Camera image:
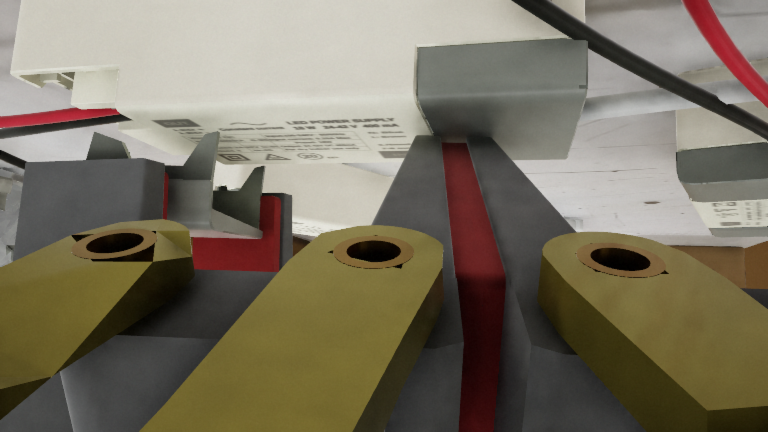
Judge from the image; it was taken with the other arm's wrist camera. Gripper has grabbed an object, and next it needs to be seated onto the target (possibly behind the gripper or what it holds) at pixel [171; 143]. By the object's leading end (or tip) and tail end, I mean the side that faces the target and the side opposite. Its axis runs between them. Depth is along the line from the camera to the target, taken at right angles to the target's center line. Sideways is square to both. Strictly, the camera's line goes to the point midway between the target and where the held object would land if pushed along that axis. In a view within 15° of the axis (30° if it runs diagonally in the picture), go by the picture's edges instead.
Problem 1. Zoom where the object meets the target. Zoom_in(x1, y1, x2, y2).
zoom_in(40, 50, 290, 300)
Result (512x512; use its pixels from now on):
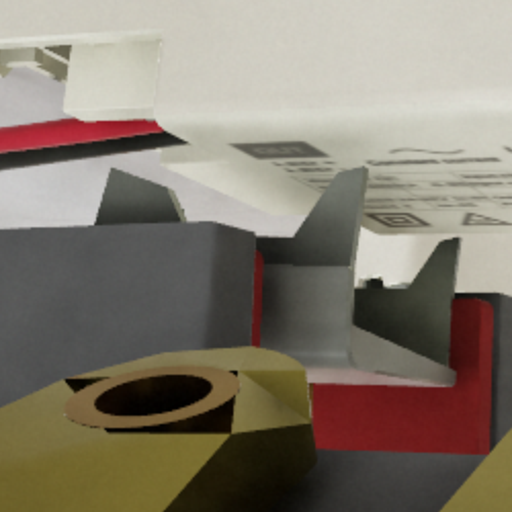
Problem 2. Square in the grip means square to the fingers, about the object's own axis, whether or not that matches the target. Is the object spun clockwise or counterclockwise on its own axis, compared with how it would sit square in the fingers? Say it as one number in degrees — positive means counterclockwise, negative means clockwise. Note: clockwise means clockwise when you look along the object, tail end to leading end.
-13
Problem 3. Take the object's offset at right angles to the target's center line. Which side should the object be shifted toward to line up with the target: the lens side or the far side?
the far side
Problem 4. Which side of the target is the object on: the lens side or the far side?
the lens side
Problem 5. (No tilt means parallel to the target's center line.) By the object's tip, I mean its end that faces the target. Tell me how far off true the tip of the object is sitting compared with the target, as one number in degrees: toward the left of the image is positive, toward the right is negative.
2°
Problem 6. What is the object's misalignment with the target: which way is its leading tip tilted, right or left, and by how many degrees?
Left, 2 degrees
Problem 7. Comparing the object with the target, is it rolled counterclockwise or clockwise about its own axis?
clockwise
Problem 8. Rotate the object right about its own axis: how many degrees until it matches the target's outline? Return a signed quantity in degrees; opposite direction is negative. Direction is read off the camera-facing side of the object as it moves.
-12
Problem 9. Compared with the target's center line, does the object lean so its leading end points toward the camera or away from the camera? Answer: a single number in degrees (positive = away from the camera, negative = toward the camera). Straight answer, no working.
-3
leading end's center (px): (312, 204)
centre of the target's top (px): (269, 191)
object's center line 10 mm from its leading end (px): (306, 304)
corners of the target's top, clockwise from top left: (153, 164), (265, 161), (370, 214), (272, 216)
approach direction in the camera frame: [0.05, -0.99, 0.15]
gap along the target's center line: 0.0036 m
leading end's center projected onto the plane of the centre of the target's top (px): (315, 169)
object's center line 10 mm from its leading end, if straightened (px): (302, 303)
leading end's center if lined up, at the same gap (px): (265, 224)
